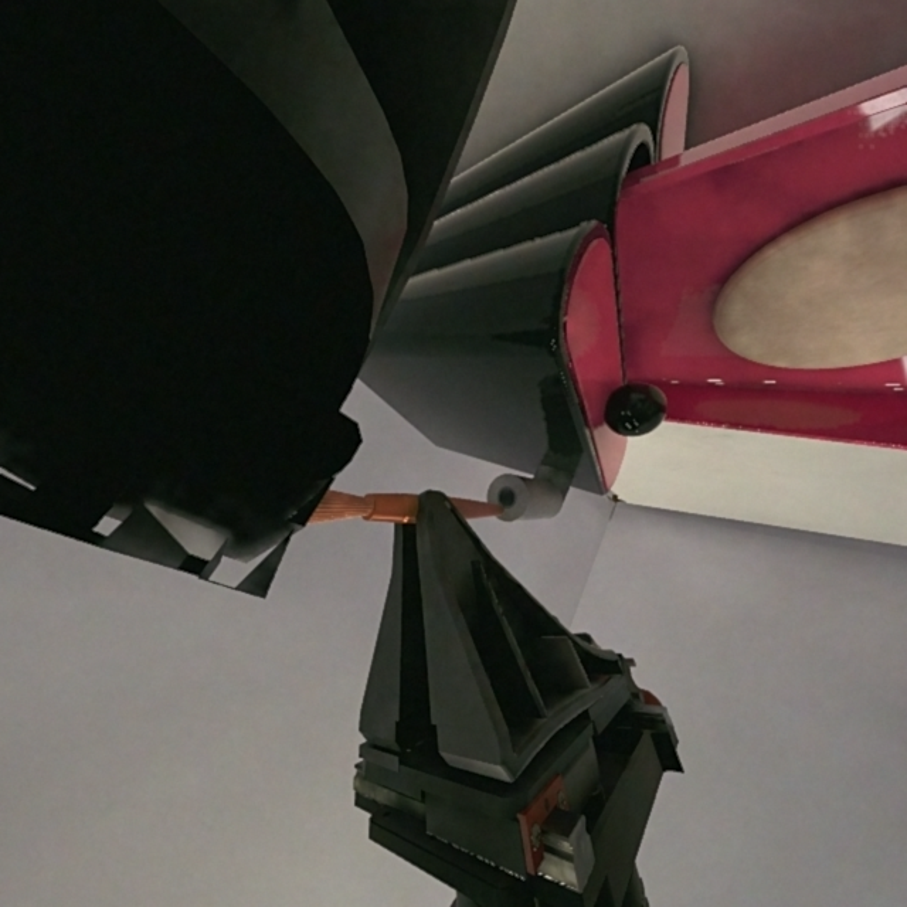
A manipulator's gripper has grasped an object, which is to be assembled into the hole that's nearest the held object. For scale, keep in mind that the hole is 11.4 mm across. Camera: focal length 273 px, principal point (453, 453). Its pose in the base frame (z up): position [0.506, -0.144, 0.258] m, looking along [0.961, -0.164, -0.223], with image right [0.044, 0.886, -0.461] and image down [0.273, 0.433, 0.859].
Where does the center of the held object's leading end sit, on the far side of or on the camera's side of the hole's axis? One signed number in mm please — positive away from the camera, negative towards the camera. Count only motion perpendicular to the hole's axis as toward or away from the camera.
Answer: 3.5

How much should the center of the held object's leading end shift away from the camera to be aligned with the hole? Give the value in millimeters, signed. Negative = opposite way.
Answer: -3.5

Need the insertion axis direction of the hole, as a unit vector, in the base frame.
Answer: [0.80, 0.51, -0.33]

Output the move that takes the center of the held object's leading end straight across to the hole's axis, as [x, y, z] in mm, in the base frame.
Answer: [-2.8, -0.7, -7.9]

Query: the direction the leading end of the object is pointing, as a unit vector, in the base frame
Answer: [0.79, 0.52, -0.32]
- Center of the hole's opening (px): (506, 497)
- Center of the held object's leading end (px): (500, 510)
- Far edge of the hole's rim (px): (498, 497)
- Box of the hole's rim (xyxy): [498, 488, 515, 506]
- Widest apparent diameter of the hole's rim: 19 px
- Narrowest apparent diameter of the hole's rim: 17 px
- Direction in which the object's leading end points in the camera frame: [0.64, 0.17, 0.75]
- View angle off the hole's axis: 29°
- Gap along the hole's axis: 1.0 mm
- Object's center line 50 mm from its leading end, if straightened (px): (446, 510)
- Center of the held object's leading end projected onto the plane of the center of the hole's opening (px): (501, 510)
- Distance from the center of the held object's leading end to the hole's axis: 8.4 mm
